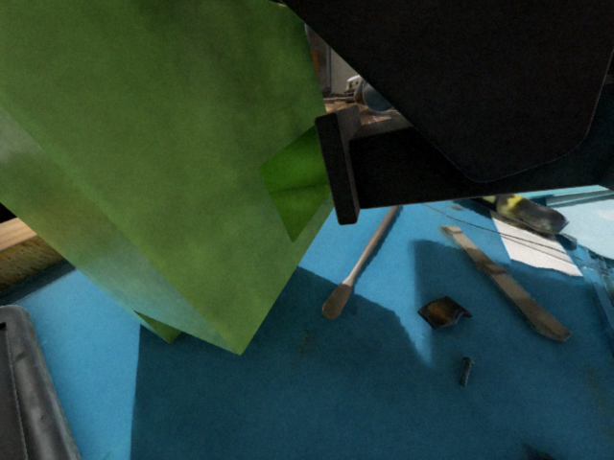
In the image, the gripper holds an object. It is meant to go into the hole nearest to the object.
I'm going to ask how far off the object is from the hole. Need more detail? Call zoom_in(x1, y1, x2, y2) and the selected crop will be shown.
zoom_in(150, 0, 500, 350)
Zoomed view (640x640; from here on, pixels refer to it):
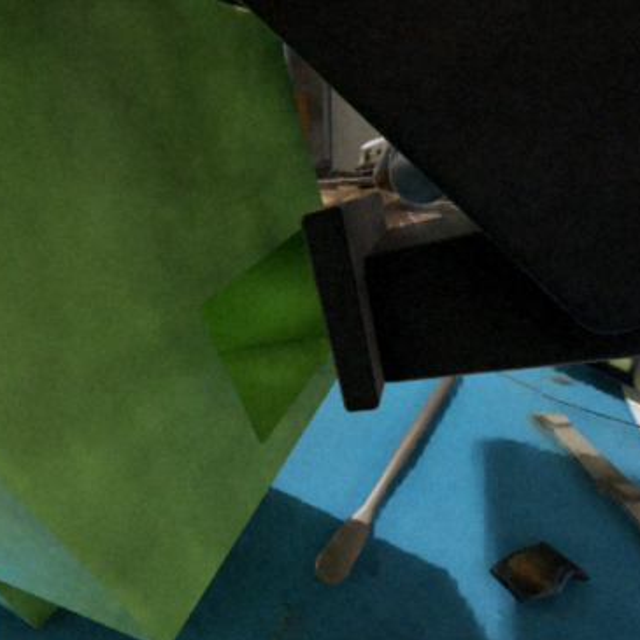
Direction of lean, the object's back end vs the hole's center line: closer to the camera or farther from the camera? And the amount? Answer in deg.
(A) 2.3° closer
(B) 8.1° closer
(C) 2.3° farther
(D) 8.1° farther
D
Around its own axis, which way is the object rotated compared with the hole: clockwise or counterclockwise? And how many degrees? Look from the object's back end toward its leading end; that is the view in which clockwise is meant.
Clockwise, 6.7°
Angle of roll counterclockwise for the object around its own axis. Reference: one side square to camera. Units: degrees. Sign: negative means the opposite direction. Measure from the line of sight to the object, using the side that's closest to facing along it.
+8.7
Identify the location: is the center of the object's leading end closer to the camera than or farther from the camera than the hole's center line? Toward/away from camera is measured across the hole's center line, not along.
Closer
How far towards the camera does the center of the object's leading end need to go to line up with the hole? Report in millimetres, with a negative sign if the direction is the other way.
-2.4
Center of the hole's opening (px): (289, 321)
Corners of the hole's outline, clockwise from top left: (192, 299), (311, 222), (342, 334), (261, 446)
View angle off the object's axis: 77.7°
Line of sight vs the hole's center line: 59.9°
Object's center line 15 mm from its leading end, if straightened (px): (483, 256)
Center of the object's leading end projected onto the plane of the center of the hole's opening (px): (277, 301)
